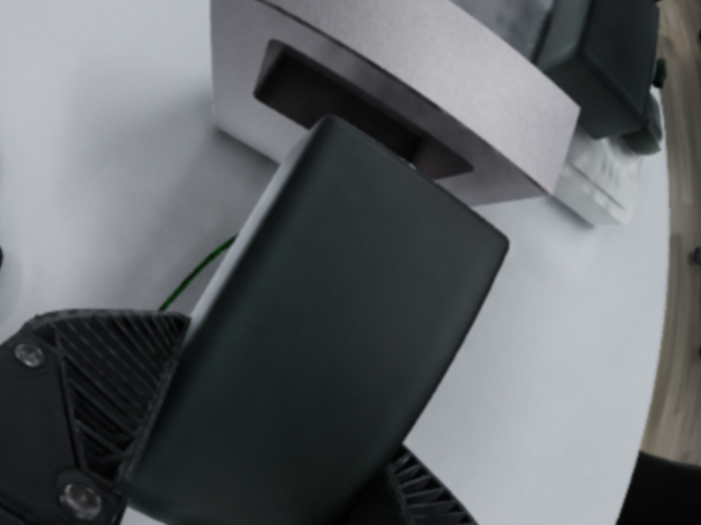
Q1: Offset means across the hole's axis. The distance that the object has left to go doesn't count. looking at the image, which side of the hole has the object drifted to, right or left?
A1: right

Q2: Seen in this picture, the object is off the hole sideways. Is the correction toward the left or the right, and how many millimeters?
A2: Toward the left, 16 mm

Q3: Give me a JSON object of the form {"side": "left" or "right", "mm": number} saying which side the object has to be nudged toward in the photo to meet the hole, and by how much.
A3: {"side": "left", "mm": 16}

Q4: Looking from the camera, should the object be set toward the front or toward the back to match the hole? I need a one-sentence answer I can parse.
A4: It should be set toward the back.

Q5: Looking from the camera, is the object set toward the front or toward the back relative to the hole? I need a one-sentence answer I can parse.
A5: It is set toward the front.

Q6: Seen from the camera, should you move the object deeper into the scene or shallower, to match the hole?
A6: Deeper
